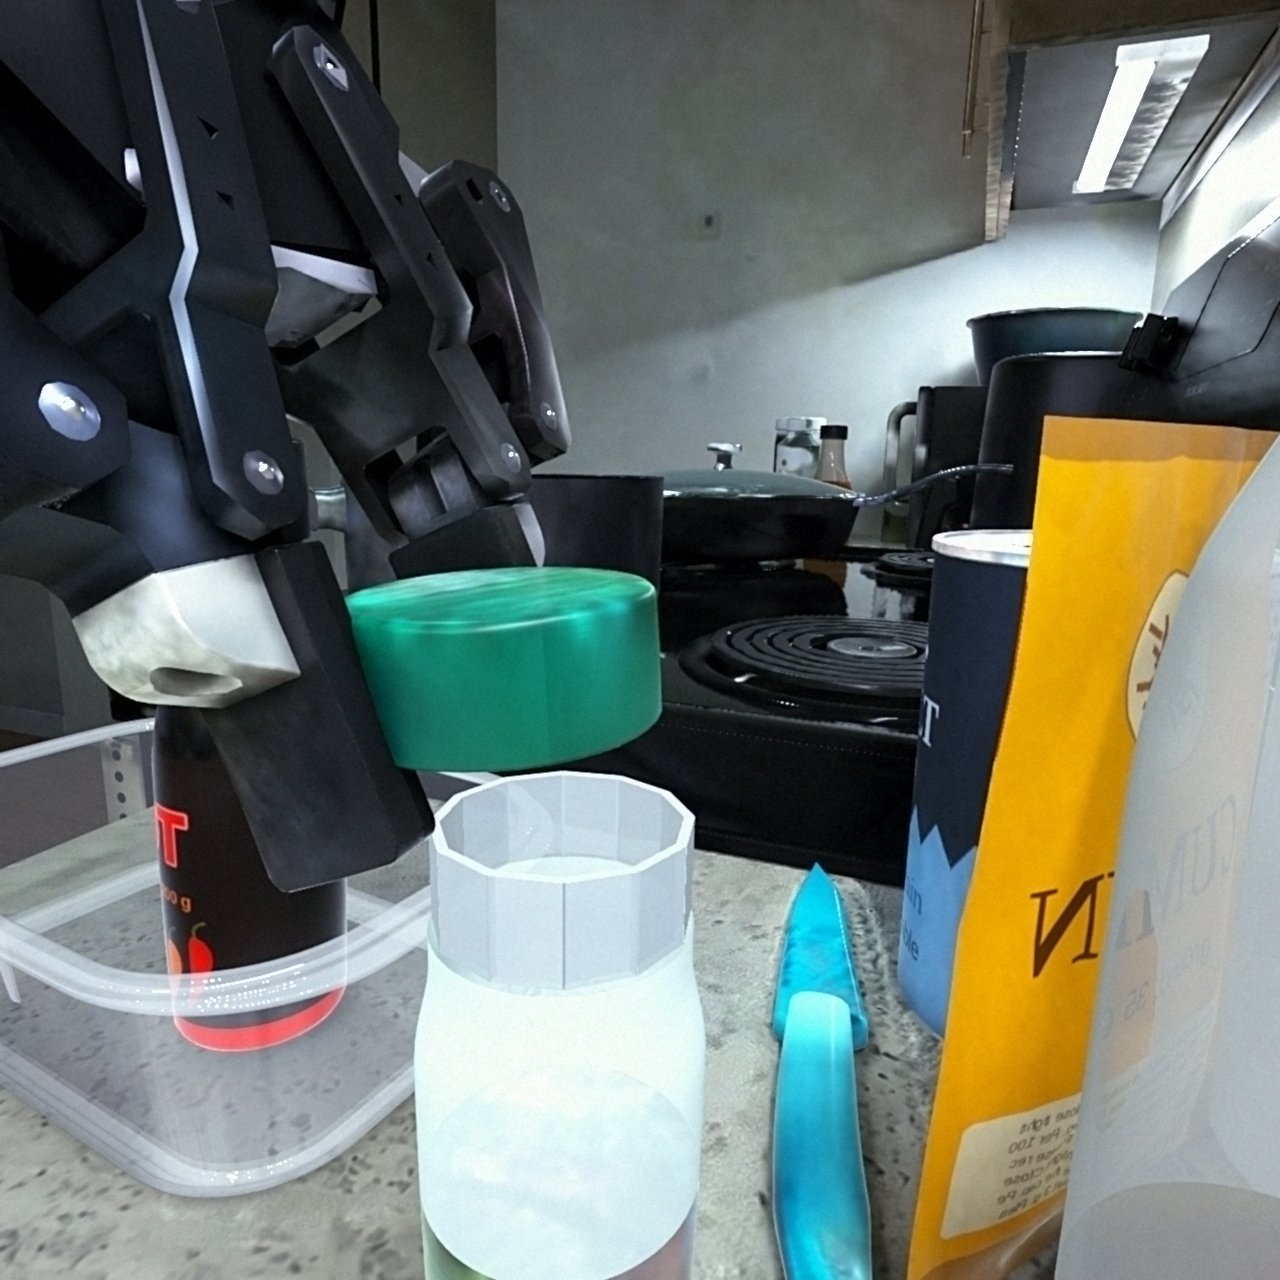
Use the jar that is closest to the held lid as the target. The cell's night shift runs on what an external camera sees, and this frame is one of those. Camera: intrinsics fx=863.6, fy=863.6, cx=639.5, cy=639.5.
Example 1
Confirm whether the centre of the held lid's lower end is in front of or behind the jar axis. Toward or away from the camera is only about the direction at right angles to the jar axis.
Behind

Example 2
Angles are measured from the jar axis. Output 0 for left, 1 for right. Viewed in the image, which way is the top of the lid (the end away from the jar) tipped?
0

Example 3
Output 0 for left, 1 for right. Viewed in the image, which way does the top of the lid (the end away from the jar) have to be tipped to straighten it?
1

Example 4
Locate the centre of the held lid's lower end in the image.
[507, 717]

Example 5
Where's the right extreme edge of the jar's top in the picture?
[693, 815]

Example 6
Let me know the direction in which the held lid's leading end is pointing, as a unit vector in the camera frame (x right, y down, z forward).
[0.03, 0.98, 0.22]

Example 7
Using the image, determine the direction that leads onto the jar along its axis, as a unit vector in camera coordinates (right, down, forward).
[-0.02, 0.98, 0.21]

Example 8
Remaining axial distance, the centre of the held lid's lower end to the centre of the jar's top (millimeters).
14 mm

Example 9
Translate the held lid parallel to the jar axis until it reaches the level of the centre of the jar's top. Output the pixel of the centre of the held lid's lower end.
[509, 813]

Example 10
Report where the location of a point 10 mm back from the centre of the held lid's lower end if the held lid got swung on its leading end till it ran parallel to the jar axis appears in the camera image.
[507, 645]
